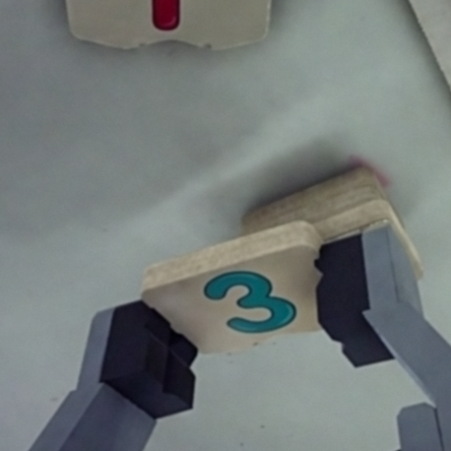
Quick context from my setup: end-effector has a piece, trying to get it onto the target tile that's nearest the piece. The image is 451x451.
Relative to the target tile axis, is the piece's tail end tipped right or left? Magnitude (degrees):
4.8 degrees left
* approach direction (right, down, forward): [-0.12, -0.62, 0.78]
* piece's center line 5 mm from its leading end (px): (252, 303)
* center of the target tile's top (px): (339, 278)
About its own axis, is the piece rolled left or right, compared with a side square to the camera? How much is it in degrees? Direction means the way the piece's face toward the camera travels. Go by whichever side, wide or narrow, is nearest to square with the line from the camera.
26.2 degrees left
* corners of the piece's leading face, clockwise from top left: (139, 267), (307, 216), (359, 294), (207, 335)
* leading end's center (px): (253, 281)
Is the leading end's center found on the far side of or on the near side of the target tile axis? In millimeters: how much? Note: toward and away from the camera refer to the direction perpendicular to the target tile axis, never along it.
17 mm to the near side
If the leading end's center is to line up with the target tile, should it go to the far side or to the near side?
far side
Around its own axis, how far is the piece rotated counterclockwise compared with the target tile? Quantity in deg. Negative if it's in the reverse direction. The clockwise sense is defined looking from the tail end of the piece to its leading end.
-1.9
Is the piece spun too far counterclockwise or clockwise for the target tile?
Clockwise
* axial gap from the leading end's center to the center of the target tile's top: 10 mm
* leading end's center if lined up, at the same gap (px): (346, 315)
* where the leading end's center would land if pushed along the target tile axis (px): (250, 242)
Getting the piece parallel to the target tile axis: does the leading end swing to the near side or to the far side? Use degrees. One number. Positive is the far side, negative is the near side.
0.9
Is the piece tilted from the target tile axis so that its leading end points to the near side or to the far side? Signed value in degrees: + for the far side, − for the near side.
-0.9
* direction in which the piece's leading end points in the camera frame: [-0.04, -0.64, 0.77]
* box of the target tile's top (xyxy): [249, 222, 422, 323]
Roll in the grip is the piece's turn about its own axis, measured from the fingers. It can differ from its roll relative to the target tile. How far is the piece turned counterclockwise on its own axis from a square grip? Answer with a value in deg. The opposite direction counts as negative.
-1.1
